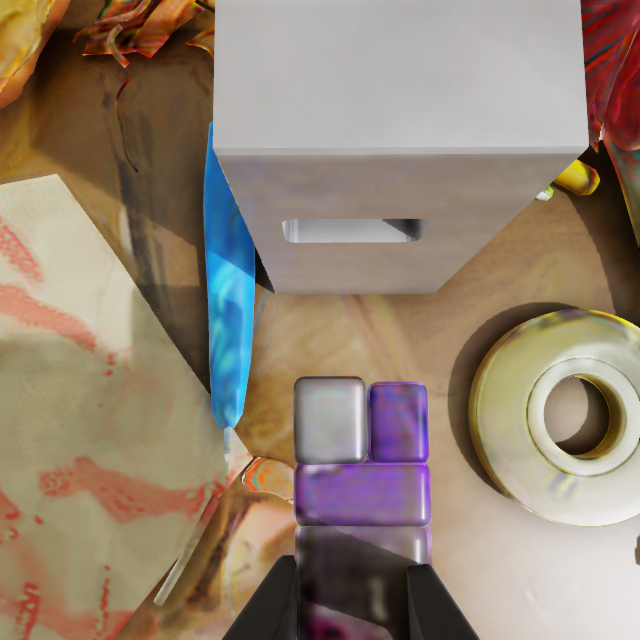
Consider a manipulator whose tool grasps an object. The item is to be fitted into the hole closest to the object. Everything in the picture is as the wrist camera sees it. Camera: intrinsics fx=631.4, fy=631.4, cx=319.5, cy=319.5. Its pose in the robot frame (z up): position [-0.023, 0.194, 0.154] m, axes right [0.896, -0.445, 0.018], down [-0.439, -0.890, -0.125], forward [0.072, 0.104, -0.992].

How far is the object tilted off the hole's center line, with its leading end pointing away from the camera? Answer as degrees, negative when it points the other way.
0

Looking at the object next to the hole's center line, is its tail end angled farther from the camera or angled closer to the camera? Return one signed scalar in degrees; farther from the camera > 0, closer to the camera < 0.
0

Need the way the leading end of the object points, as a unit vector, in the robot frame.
[0.44, 0.90, -0.01]

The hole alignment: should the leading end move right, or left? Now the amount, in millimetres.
Left, 0.3 mm

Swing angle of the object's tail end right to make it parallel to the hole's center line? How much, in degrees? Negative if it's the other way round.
0

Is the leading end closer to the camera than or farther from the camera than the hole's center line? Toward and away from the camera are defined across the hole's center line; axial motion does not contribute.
Closer

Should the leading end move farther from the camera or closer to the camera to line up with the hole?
Farther

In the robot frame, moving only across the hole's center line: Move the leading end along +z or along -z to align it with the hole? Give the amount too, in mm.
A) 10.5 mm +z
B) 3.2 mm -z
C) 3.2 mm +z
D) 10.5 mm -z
B

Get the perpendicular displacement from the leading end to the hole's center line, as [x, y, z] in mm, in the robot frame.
[-0.1, 0.0, -3.2]

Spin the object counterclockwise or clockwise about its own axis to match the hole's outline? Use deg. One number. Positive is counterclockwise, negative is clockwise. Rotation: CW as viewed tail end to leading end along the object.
-3

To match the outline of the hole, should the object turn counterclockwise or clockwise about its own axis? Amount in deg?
Clockwise, 3°

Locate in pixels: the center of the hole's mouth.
(354, 231)

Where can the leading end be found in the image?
(358, 376)

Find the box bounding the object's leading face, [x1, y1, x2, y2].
[294, 374, 422, 378]

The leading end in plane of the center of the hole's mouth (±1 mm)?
No

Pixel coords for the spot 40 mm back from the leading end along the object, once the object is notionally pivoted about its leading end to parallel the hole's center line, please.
(361, 626)

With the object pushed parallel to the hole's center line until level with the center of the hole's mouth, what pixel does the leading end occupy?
(356, 226)

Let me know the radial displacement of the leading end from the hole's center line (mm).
3.2 mm
